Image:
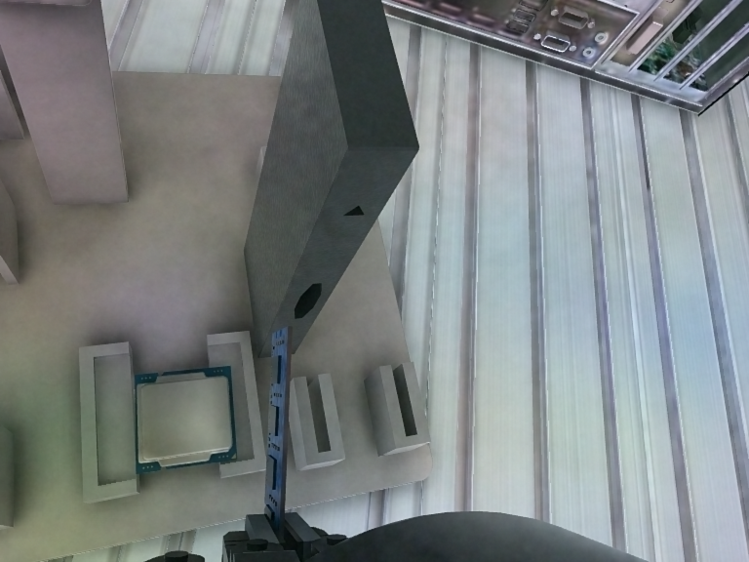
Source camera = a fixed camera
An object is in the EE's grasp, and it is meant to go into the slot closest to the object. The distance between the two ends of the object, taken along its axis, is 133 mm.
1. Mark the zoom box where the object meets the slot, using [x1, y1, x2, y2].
[40, 132, 470, 562]
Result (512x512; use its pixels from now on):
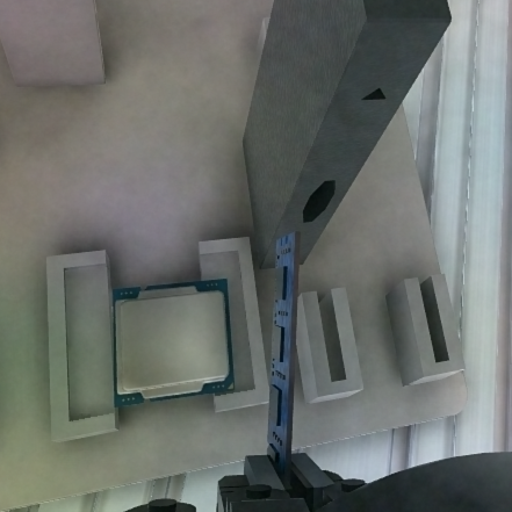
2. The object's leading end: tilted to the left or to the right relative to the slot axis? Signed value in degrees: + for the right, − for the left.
11
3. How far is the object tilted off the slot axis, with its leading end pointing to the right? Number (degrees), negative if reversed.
11
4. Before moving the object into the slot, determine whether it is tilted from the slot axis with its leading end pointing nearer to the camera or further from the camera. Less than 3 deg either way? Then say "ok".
nearer
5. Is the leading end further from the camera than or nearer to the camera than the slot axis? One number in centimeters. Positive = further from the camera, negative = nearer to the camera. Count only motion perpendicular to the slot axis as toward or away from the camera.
-1.4
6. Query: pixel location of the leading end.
(287, 236)
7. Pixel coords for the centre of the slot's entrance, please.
(318, 202)
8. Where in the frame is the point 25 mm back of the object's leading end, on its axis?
(283, 334)
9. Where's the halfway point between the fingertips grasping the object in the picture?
(275, 504)
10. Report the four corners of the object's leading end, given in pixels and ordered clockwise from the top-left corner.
(276, 240), (295, 231), (300, 231), (281, 240)
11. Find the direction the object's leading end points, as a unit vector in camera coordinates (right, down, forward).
[0.02, -0.99, 0.16]
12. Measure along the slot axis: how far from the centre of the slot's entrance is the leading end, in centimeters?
1.3 cm
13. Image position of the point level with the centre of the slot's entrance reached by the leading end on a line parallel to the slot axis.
(280, 191)
